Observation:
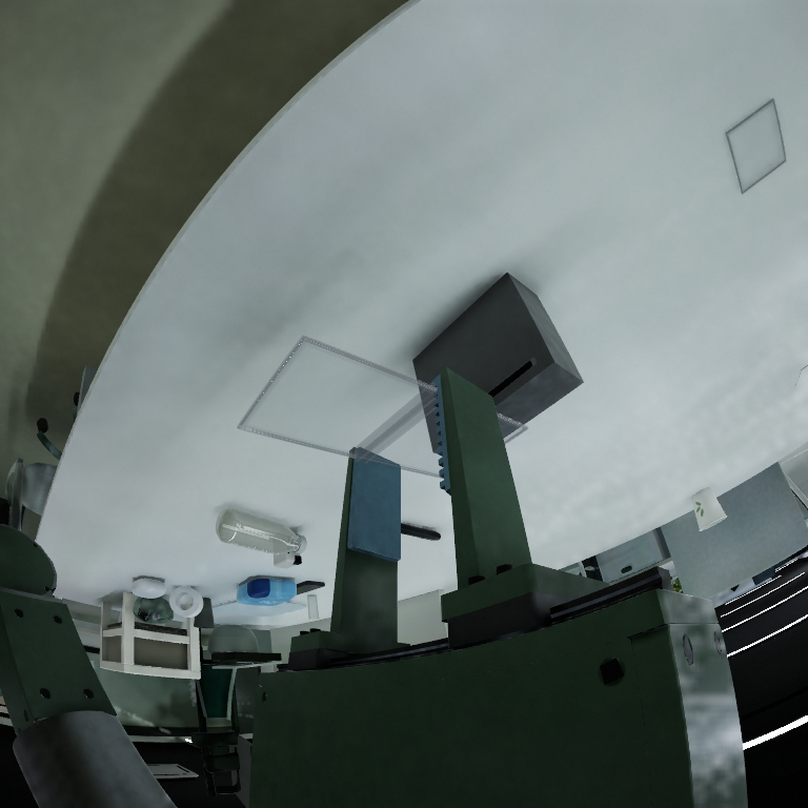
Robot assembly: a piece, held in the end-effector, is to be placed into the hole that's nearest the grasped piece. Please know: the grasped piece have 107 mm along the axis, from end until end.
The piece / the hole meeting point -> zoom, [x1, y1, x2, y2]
[160, 180, 650, 670]
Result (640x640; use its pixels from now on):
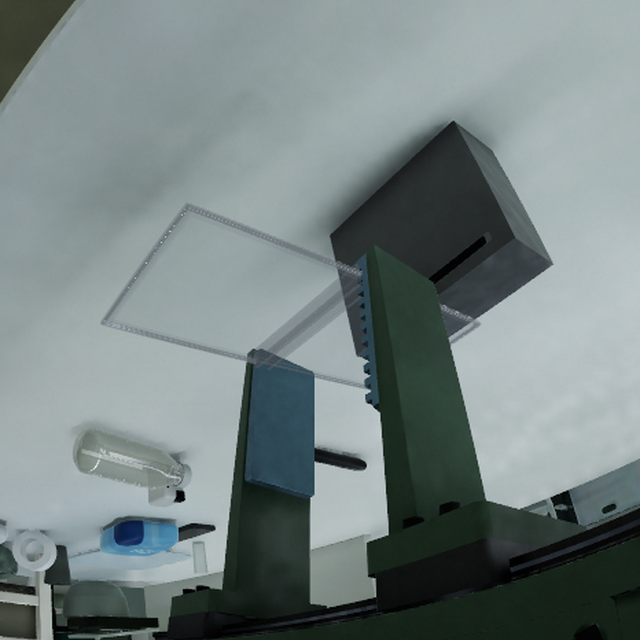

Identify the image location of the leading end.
(426, 360)

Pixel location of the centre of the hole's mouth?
(433, 279)

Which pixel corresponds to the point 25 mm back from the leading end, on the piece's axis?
(377, 346)

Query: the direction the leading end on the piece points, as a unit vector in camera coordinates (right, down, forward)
[0.76, 0.26, 0.60]

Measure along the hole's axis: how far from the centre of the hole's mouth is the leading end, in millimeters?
6.2 mm

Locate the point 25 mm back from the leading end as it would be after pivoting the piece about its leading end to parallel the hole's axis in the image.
(376, 345)

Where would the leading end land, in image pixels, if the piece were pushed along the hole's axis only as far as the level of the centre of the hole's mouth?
(437, 363)

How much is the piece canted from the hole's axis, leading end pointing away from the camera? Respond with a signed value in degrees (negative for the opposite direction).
+1.5

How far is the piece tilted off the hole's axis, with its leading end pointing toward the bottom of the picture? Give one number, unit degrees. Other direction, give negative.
-0.5

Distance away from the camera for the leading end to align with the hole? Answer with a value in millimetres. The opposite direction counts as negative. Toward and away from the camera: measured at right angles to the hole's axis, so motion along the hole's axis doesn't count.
+16.5

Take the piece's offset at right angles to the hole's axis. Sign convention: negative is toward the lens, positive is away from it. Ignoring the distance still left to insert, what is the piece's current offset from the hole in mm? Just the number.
-16.5
